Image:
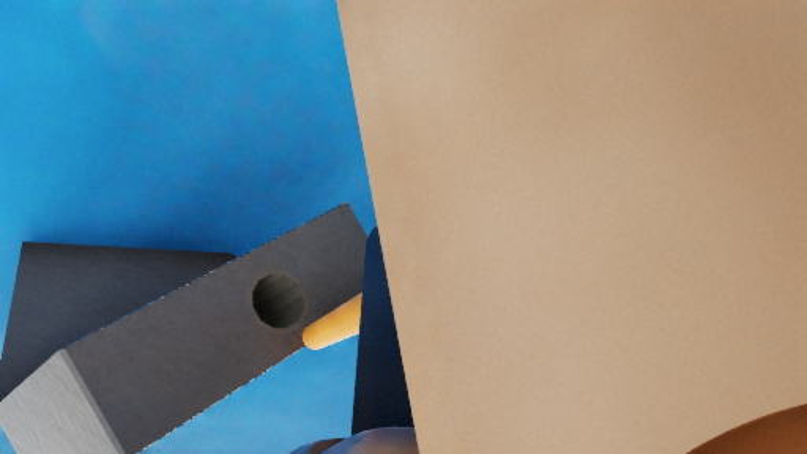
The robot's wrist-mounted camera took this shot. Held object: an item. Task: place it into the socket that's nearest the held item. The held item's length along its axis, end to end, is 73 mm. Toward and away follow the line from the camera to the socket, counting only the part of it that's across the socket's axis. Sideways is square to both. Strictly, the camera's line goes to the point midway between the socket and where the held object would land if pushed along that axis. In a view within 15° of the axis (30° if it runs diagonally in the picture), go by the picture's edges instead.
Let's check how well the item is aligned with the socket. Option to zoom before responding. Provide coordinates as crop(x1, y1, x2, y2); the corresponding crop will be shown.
crop(220, 250, 420, 450)
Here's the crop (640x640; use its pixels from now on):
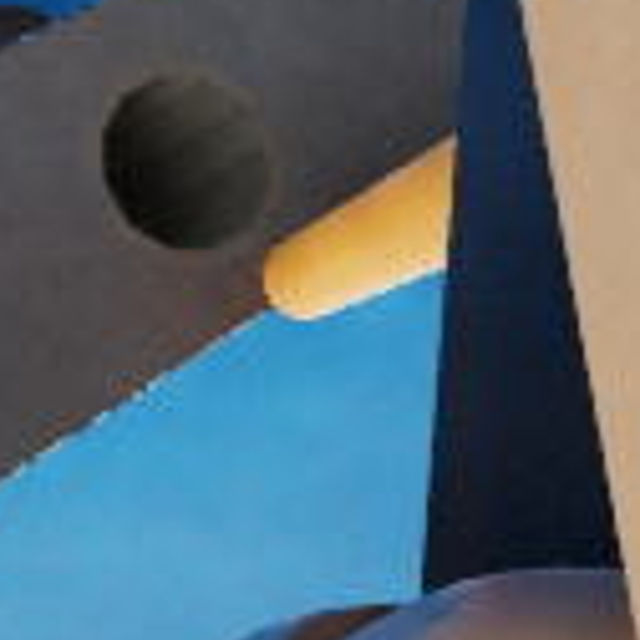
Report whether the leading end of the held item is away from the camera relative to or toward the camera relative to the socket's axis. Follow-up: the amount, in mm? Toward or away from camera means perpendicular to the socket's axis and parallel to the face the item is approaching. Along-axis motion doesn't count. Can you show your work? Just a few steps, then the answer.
Leading end at [293, 282], socket at [186, 162]
Gap along the axis ≈ 0.9 mm
Pushed straight in, it lands at [284, 286]
Its miss has a component of 29.1 px away from the camera
Scale that way ≈ 18.08 px/mm
Offset = 29.1 / 18.08 = 1.6 mm
Answer: away, 1.6 mm
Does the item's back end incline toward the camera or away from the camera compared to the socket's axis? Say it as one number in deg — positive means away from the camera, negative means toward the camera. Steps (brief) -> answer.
Leading end at [293, 282]
10 mm back along its center line: [403, 226]
If it were straight, that would be at [394, 234]
The difference has a component of 11.4 px away from the camera
At about 18.49 px/mm, that's 11.4 / 18.49 = 0.6 mm
Its back end leans asin(0.6 / 10) = 3° that way, so its leading end points toward the camera
Answer: 3
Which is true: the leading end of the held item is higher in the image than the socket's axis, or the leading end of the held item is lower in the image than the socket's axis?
lower
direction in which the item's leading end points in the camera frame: [-0.58, 0.35, 0.73]
